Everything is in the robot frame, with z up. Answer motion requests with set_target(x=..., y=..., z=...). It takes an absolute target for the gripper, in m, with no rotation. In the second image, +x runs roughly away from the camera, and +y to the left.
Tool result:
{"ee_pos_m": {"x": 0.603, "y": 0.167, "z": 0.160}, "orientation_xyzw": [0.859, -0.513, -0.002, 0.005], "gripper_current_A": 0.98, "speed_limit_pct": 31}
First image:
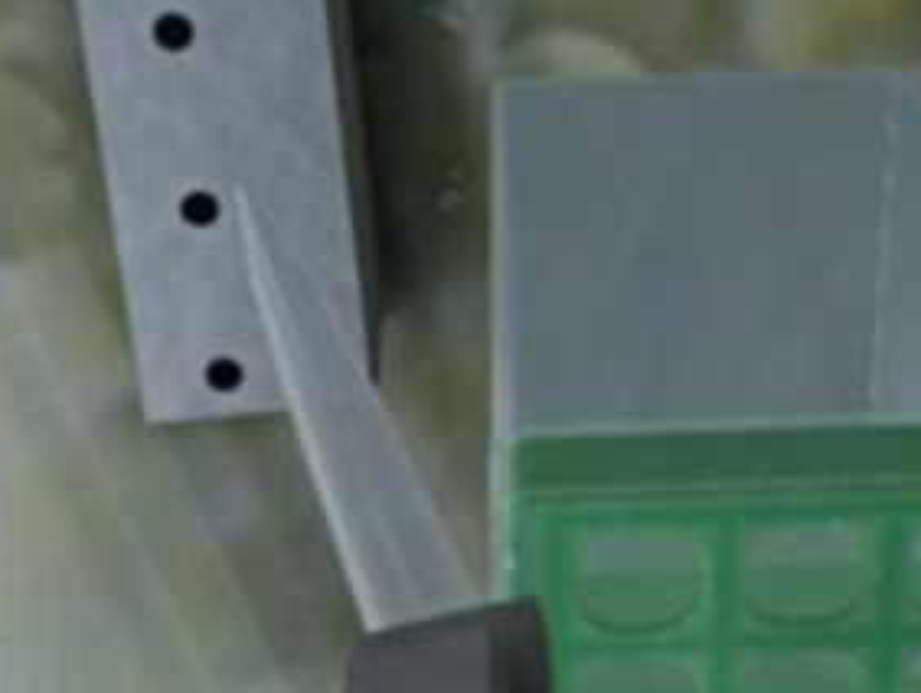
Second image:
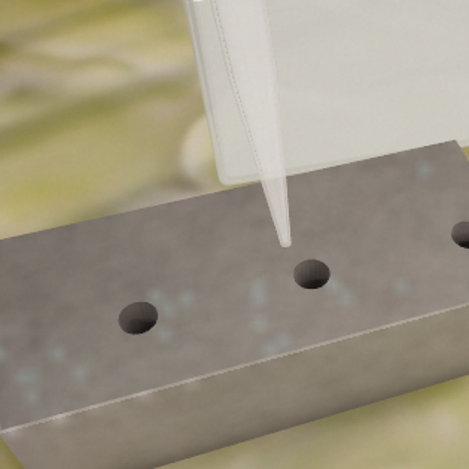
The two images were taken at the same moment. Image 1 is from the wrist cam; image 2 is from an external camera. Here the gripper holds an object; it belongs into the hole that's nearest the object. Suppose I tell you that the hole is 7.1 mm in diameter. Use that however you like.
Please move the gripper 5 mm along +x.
set_target(x=0.608, y=0.167, z=0.160)
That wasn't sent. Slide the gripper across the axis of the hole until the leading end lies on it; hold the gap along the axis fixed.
set_target(x=0.596, y=0.161, z=0.160)
